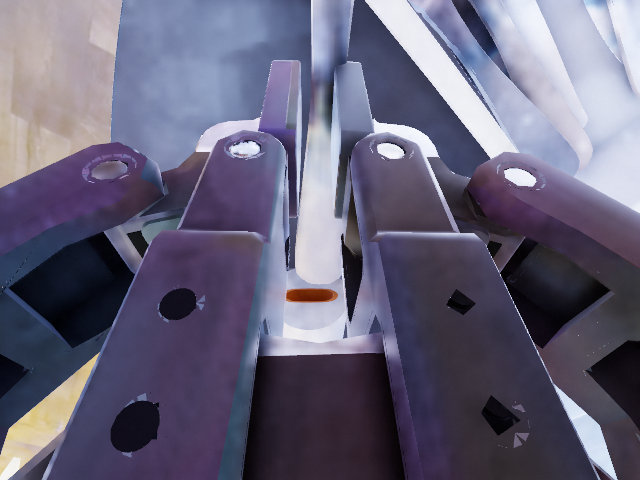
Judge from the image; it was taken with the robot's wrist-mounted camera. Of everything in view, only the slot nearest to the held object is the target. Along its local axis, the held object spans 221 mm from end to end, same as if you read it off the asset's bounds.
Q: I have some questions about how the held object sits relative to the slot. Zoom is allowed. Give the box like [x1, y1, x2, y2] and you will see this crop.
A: [240, 140, 420, 320]
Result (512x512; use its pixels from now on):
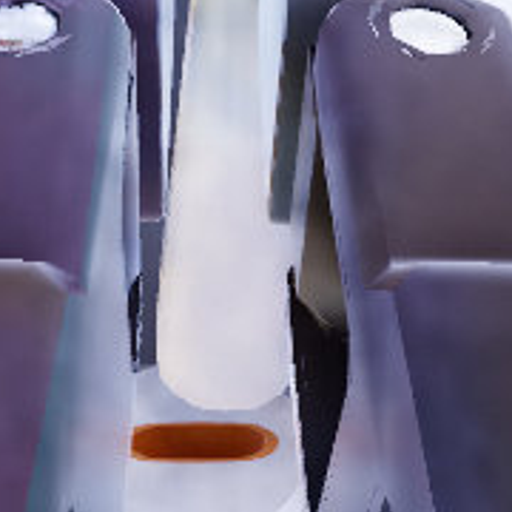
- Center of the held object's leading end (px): (226, 405)
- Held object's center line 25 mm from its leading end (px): (231, 294)
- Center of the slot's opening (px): (197, 441)
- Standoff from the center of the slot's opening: 12 mm
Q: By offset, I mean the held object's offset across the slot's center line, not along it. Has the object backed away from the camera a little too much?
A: No
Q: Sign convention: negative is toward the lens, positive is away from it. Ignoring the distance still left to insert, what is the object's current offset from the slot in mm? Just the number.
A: -1
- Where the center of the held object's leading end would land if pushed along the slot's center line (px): (224, 448)
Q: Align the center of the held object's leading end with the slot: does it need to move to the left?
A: Yes
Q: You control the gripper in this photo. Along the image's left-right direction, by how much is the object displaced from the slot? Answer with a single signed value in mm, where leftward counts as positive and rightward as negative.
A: -4 mm
